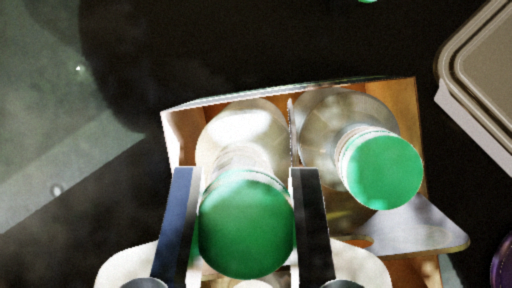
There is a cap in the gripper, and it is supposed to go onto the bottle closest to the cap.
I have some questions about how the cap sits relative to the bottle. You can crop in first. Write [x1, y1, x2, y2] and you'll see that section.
[210, 110, 360, 260]
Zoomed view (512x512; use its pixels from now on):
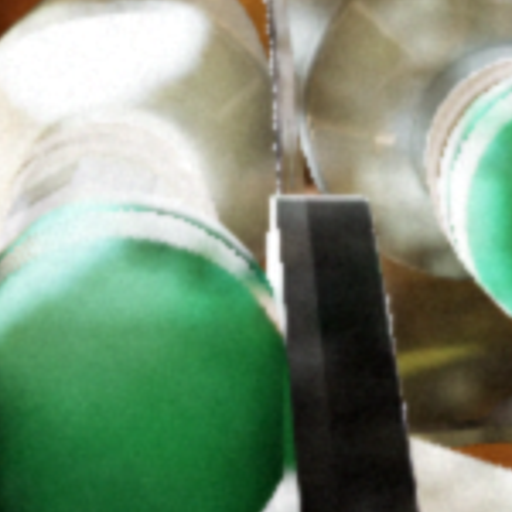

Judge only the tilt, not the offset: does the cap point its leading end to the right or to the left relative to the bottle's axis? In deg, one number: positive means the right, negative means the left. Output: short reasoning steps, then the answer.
Leading end at (124,344)
10 mm back along its center line: (122,383)
If it were straight, that would be at (118,384)
The difference has a component of 3.6 px to the right
At about 13.44 px/mm, that's 3.6 / 13.44 = 0.3 mm
Its tail end leans asin(0.3 / 10) = 2° that way, so its leading end points to the left
Answer: -2

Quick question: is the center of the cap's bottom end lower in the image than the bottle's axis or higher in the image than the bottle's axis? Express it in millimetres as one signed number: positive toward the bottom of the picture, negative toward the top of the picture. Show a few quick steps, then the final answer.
Leading end at (124,344), bottle at (92,284)
Gap along the axis ≈ 28.3 mm
Pushed straight on, it lands at (137,258)
Its miss has a component of 26.2 px toward the top of the picture
Scale that way ≈ 9.9 px/mm
Offset = 26.2 / 9.9 = 2.6 mm
Answer: -2.6
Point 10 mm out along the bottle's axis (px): (85,312)
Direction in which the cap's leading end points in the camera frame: [0.00, -0.15, 0.99]
